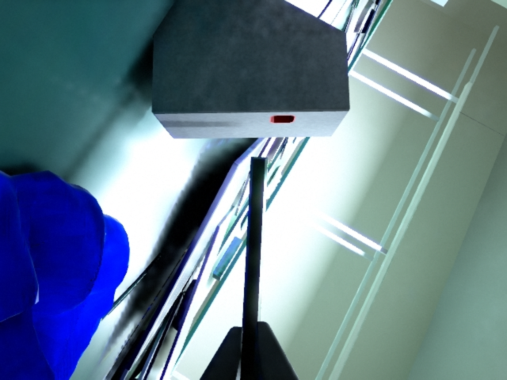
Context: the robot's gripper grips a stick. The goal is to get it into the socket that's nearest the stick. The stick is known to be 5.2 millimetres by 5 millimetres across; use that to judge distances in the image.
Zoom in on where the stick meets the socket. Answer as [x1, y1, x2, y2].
[120, 90, 320, 290]
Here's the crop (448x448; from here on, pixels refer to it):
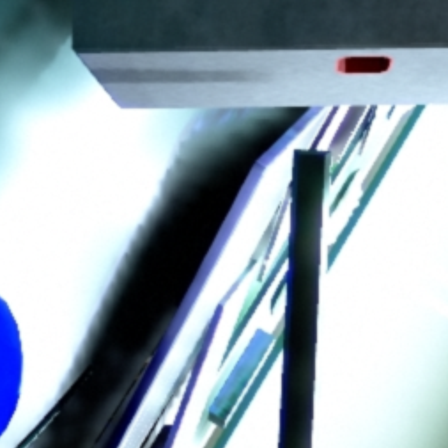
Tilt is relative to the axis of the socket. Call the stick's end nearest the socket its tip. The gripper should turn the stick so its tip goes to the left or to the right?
So the tip goes to the left.
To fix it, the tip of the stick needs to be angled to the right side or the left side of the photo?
It needs to be angled to the left side.
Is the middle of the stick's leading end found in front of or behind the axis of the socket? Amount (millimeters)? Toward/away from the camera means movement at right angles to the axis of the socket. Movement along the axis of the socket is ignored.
behind, 4 mm
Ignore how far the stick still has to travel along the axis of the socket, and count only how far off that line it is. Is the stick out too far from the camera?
Yes
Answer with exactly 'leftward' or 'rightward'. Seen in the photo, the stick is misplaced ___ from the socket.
leftward
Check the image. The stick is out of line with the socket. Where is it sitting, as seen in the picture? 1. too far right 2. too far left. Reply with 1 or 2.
2
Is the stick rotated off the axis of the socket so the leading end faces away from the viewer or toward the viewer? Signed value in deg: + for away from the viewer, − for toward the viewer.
0
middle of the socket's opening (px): x=363, y=65
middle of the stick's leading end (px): x=312, y=152
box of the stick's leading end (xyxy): [293, 147, 331, 157]
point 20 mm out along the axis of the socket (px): x=367, y=211
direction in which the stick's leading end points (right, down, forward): [0.05, -0.99, 0.14]
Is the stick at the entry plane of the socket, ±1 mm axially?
no
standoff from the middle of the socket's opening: 11 mm
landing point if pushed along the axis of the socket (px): x=311, y=75
